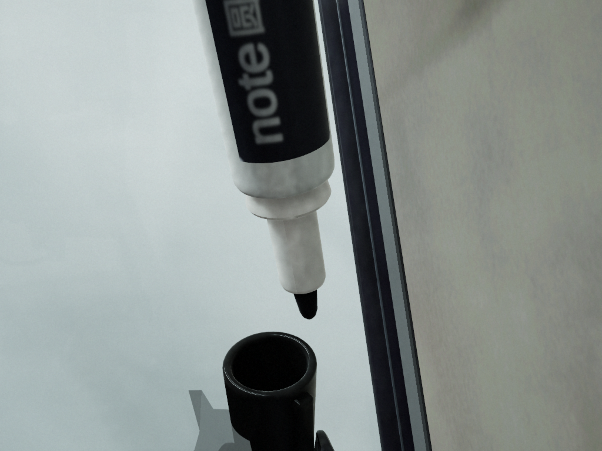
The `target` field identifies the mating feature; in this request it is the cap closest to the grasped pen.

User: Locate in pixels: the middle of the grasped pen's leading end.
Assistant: (309, 317)
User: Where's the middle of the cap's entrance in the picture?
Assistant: (269, 361)
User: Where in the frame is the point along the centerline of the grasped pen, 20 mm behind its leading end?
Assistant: (291, 213)
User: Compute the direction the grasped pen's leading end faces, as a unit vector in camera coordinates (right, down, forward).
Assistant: [0.15, 0.85, 0.50]
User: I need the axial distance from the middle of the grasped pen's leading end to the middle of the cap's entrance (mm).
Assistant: 0 mm
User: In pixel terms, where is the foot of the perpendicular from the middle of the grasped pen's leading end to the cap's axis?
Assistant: (269, 360)
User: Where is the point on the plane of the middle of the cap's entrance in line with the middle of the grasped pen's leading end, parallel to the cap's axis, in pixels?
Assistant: (309, 318)
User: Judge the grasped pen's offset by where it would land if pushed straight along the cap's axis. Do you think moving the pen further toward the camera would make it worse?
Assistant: No
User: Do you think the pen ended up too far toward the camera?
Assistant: No
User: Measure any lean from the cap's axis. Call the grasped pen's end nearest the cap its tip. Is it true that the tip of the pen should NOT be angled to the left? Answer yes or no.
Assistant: no
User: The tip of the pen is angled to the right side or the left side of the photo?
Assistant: It is angled to the right side.
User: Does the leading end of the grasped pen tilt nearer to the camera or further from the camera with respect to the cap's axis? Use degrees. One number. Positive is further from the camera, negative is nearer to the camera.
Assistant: -0.9
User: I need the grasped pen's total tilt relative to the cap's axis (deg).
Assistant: 7.7 degrees
